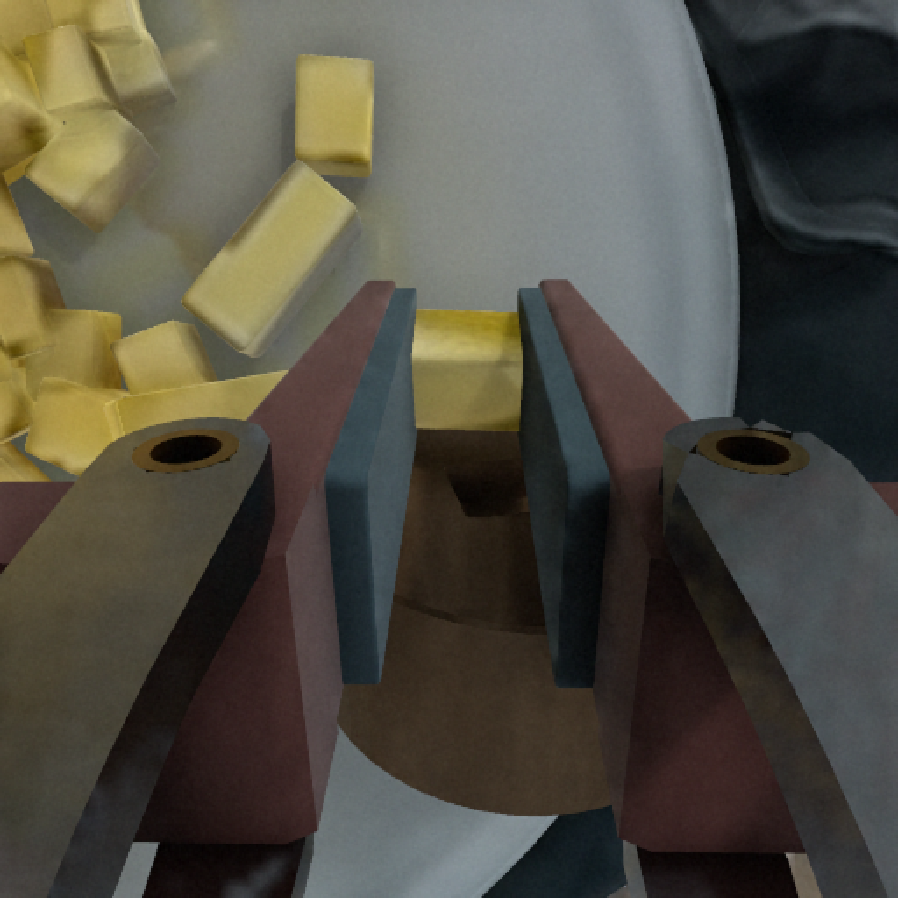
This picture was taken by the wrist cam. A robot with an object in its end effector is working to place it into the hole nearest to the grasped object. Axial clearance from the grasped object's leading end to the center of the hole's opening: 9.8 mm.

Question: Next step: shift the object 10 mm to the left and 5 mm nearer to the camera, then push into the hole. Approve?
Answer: Not yet. That move goes the wrong way. Swing the object's back end 12° further from the camera, pivoting on its leading end. Turn it 15° anticlockwise, as seen from its back end. Move the object 10 mm to the right and 5 mm nearer to the camera. Then guide it straight in.
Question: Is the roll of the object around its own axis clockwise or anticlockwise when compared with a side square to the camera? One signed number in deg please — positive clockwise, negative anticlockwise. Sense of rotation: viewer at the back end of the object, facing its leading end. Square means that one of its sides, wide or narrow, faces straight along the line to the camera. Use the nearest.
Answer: -1
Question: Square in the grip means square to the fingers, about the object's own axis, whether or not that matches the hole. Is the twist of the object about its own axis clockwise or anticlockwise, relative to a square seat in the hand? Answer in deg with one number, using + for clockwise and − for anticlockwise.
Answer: 0
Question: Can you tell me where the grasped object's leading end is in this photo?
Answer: (459, 403)
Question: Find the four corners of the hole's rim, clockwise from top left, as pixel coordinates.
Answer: (441, 466), (575, 452), (615, 501), (467, 519)
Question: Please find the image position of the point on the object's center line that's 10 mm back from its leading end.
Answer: (462, 344)
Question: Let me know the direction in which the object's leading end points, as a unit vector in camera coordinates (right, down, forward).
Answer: [-0.03, 0.77, 0.64]
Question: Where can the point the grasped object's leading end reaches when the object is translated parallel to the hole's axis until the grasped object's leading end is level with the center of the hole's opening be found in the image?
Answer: (458, 463)
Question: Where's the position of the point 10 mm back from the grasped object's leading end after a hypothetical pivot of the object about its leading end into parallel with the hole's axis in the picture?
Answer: (461, 337)
